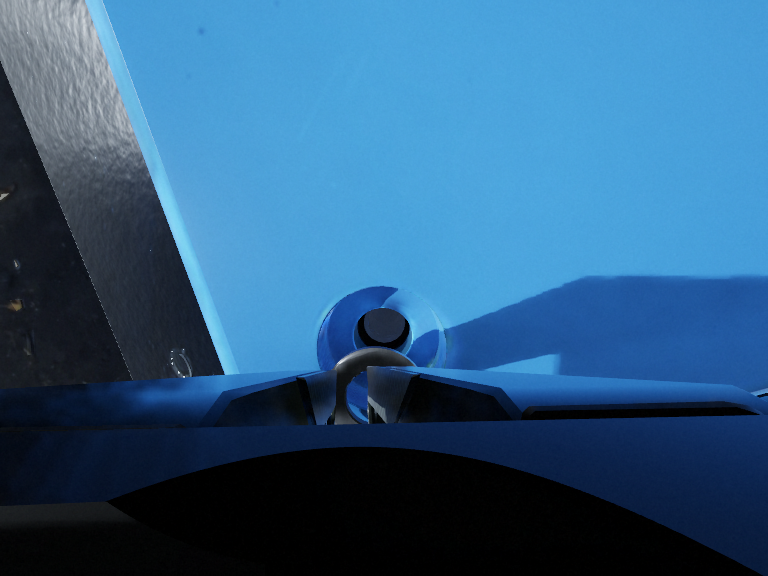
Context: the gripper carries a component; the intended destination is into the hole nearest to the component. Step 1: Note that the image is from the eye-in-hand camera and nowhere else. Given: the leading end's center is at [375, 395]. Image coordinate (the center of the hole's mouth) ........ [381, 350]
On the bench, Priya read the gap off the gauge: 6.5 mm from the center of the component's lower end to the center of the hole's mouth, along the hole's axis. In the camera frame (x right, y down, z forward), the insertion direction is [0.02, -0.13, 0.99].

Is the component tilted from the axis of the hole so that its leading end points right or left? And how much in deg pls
1 degree right
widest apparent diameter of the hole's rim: 129 px
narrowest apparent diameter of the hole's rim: 124 px
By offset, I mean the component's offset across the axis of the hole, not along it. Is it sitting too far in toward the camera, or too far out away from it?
Too far out away from it
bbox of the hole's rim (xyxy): [317, 286, 446, 411]
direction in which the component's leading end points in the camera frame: [0.03, -0.13, 0.99]
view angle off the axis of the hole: 18 degrees
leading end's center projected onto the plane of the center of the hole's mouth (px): [376, 385]
